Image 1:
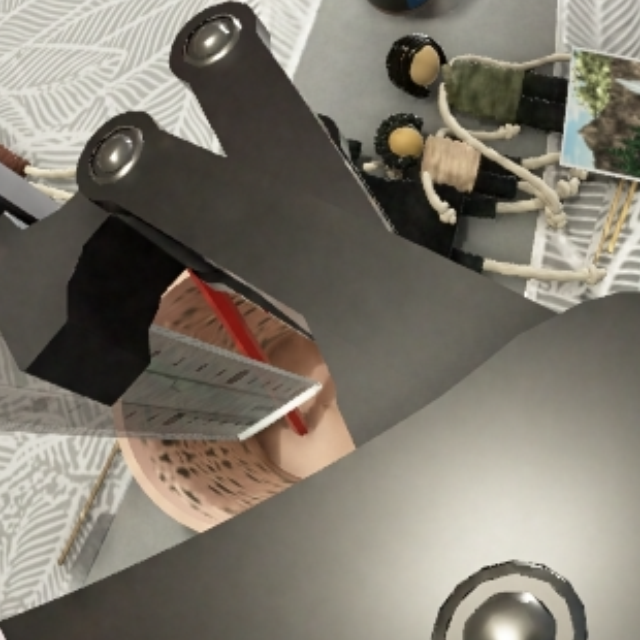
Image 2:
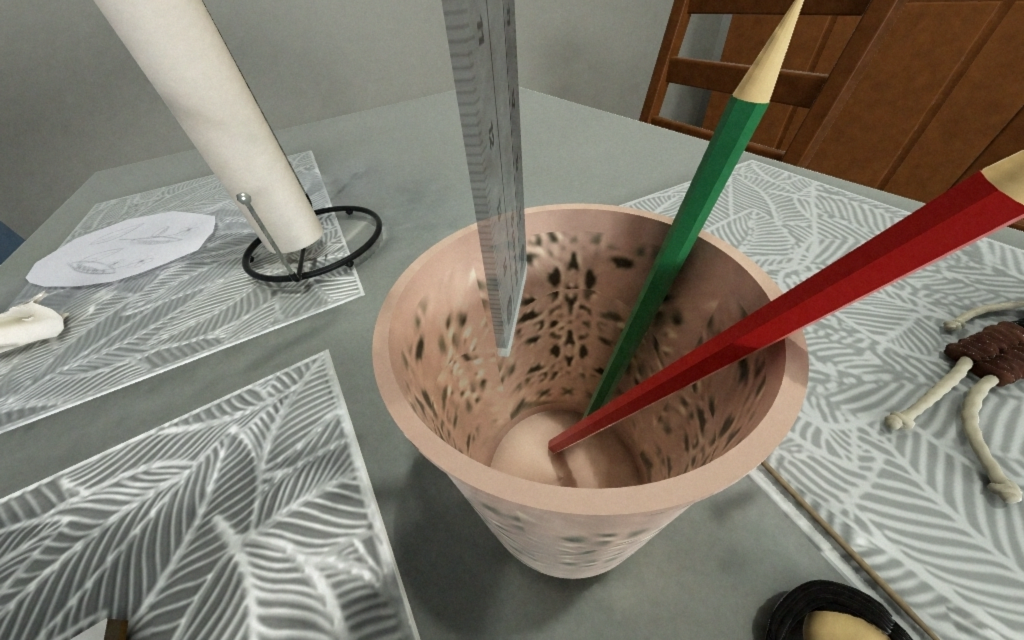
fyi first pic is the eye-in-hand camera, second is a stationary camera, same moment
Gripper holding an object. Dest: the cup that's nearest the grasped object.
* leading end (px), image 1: (282, 412)
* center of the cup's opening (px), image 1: (244, 392)
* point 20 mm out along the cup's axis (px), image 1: (222, 389)
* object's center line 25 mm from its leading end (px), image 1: (256, 409)
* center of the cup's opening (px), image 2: (570, 296)
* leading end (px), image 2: (514, 310)
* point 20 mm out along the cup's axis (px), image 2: (573, 220)
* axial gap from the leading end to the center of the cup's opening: 2 mm
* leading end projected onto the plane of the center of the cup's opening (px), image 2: (515, 316)
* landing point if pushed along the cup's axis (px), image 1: (283, 412)
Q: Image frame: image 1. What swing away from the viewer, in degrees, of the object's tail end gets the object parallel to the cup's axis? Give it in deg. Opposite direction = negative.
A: -1
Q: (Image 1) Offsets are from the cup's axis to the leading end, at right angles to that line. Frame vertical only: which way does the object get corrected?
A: Toward the top
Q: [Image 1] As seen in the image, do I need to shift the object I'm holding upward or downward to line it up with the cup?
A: upward
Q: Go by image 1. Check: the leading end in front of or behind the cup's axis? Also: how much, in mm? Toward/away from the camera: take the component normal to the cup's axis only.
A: 13 mm in front
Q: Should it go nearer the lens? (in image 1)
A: No
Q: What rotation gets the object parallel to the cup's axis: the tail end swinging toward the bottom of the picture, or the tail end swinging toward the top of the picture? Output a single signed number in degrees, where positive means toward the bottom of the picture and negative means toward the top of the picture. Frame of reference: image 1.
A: +1
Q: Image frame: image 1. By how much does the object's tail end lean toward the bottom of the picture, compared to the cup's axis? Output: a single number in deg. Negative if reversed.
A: -1
